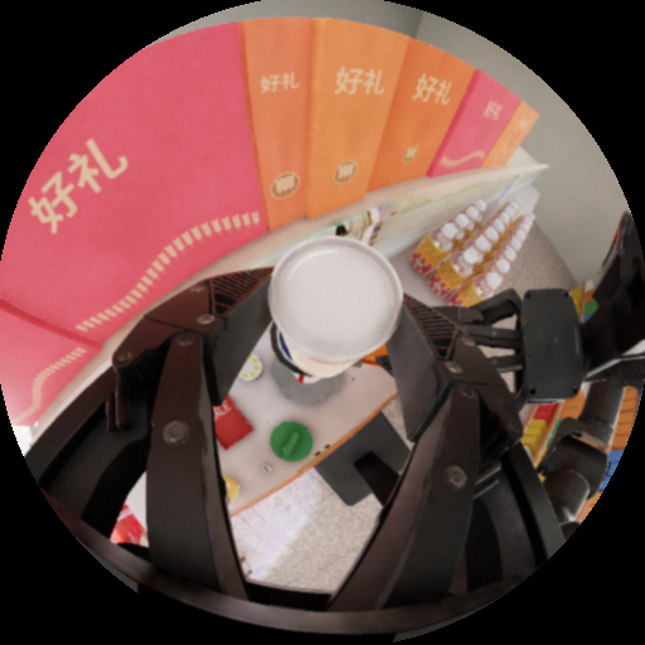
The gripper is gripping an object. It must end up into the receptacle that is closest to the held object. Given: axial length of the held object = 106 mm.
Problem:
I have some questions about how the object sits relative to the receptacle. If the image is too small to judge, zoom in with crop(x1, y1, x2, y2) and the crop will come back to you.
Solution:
crop(230, 260, 410, 440)
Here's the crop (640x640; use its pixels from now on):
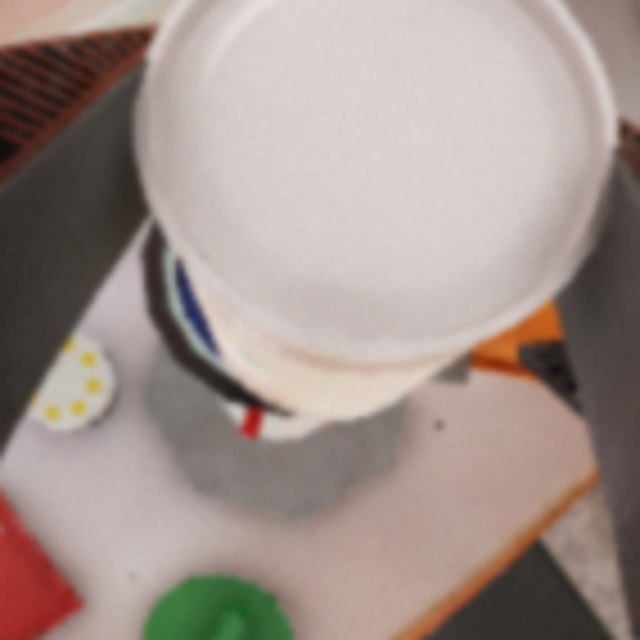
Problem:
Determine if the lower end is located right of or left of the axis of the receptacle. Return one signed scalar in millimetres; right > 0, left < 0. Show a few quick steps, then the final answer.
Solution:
Lower end at [329, 297], receptacle at [292, 263]
Gap along the axis ≈ 5.7 mm
Pushed straight in, it lands at [328, 301]
Its miss has a component of 35.6 px right
Scale that way ≈ 3.92 px/mm
Offset = 35.6 / 3.92 = 9.1 mm
So: 9.1
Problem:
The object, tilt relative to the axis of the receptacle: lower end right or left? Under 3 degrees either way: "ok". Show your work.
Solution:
Lower end at [329, 297]
50 mm back along its center line: [346, 239]
If it were straight, that would be at [348, 240]
The difference has a component of 2.1 px left
At about 5.31 px/mm, that's 2.1 / 5.31 = 0.4 mm
Its top leans asin(0.4 / 50) = 0° that way
So: ok
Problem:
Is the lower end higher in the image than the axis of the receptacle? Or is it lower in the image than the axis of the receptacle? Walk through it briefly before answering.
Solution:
Lower end at [329, 297], receptacle at [292, 263]
Gap along the axis ≈ 5.7 mm
Pushed straight in, it lands at [328, 301]
Its miss has a component of 38.2 px down in the image
Scale that way ≈ 3.79 px/mm
Offset = 38.2 / 3.79 = 10.1 mm
So: lower
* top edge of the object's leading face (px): [329, 181]
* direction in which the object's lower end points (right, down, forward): [-0.06, 0.31, 0.95]
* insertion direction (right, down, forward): [-0.07, 0.30, 0.95]
